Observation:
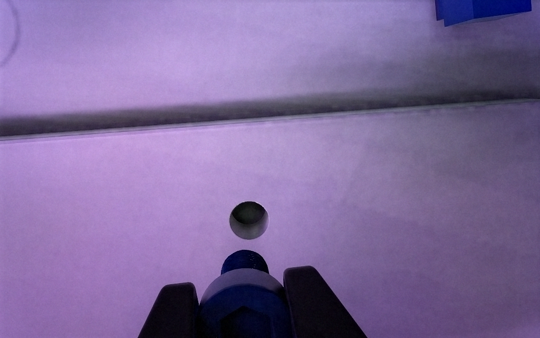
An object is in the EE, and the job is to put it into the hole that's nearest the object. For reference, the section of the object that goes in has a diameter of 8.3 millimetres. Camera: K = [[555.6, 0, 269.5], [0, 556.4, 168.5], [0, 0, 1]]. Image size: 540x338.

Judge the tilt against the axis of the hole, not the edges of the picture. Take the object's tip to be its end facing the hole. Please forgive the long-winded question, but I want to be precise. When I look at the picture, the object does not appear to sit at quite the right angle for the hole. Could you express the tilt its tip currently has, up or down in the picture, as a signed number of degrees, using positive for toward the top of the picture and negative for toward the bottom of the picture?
-4°
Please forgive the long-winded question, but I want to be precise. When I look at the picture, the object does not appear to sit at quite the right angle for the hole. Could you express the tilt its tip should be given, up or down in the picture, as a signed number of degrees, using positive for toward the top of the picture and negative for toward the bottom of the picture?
+4°
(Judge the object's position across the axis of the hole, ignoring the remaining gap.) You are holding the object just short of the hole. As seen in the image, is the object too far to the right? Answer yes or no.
No
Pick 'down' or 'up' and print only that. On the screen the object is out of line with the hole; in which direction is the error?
down
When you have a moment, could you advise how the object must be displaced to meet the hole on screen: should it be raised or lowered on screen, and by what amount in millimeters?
Raised, 0.8 mm
